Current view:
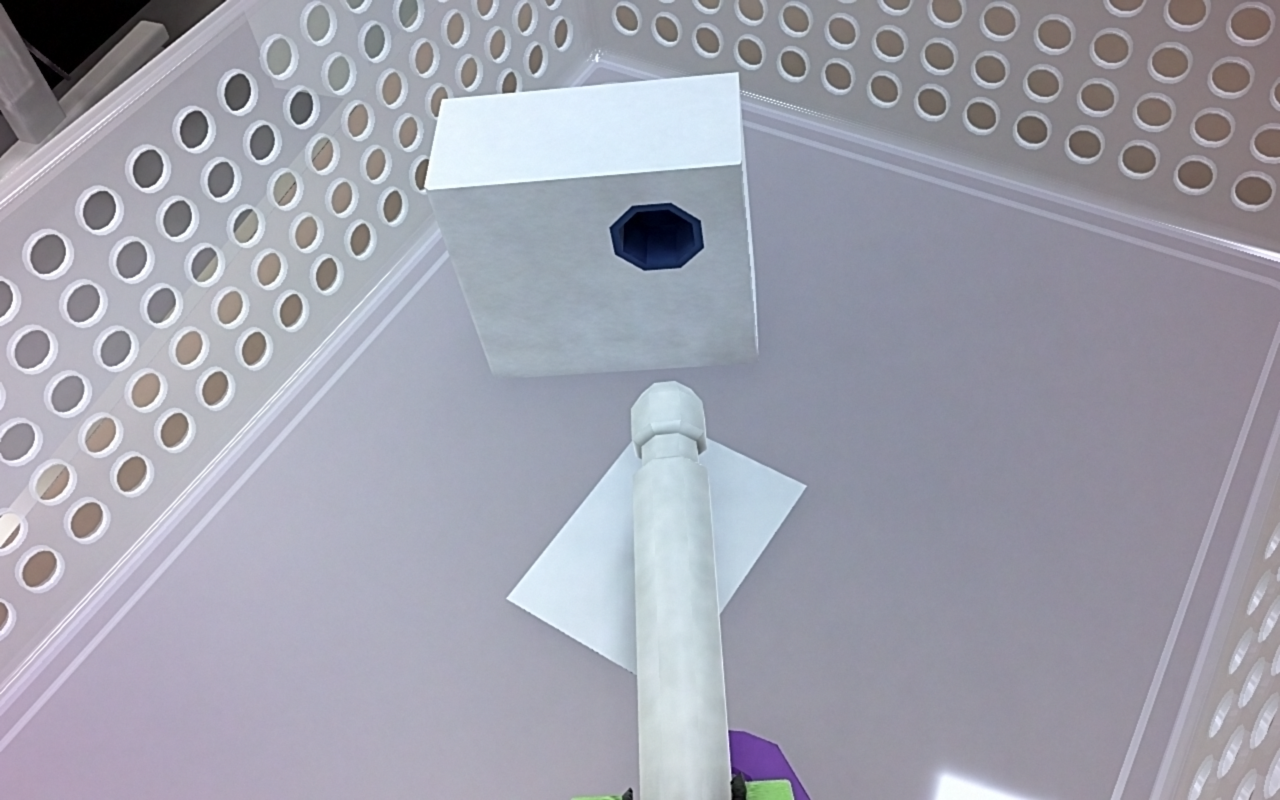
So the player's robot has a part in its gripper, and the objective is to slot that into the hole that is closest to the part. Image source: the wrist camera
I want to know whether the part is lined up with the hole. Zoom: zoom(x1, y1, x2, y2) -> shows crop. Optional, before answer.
zoom(410, 60, 980, 630)
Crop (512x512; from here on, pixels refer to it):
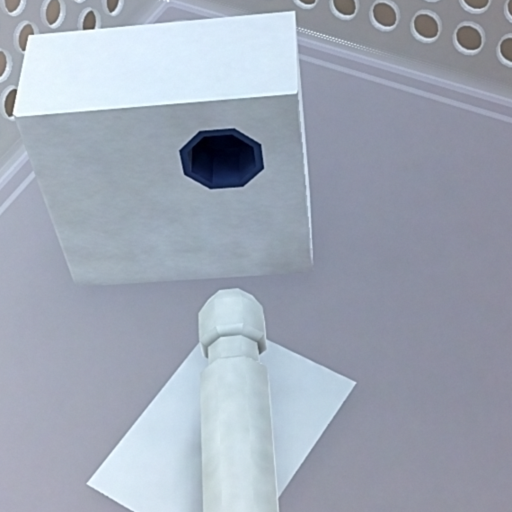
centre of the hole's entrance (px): [221, 159]
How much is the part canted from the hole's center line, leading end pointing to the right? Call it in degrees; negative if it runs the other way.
-3
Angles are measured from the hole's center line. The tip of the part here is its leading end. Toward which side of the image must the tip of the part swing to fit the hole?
Right
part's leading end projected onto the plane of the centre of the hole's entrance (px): [233, 171]
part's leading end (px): [231, 302]
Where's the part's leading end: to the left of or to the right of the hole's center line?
right
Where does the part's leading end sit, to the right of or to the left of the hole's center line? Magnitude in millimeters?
right, 2.4 mm
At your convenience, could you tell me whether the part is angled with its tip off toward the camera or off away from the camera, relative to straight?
Away
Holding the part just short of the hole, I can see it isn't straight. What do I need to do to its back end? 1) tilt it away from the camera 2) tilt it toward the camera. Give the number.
1
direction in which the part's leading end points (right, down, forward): [-0.02, -0.77, 0.64]
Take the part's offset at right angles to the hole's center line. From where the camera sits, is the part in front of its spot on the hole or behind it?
behind
